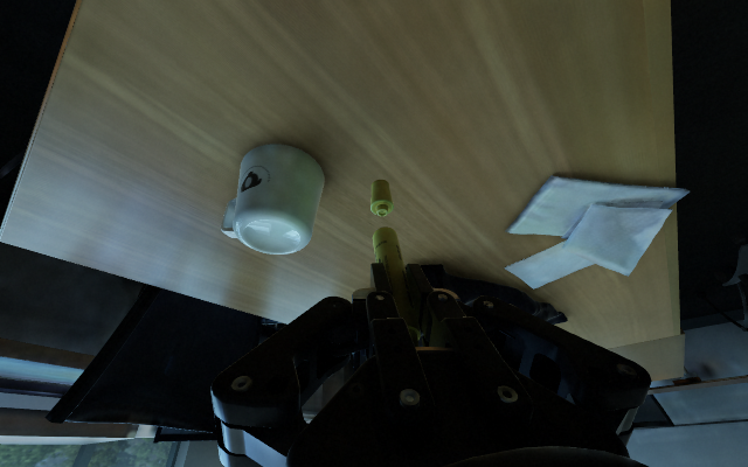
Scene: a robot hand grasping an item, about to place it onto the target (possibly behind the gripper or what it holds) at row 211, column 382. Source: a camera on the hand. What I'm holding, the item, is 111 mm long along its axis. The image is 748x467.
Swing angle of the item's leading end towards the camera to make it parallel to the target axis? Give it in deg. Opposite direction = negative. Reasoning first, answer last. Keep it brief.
If it were straight, the item would be seen about 54° from end-on
It's seen about 32° from end-on
Its back end leans 54 - 32 = 22° towards the camera, so its leading end points away from the camera
Final answer: 22
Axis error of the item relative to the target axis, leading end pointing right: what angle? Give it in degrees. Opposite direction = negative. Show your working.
Leading end at (384, 236)
50 mm back along its center line: (393, 280)
If it were straight, that would be at (390, 300)
The difference has a component of 4.4 px right
At about 1.63 px/mm, that's 4.4 / 1.63 = 2.7 mm
Its back end leans asin(2.7 / 50) = 3° that way, so its leading end points left
Final answer: -3
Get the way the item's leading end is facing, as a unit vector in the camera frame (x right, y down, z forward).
[-0.07, -0.52, 0.85]
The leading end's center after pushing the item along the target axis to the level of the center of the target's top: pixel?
(382, 211)
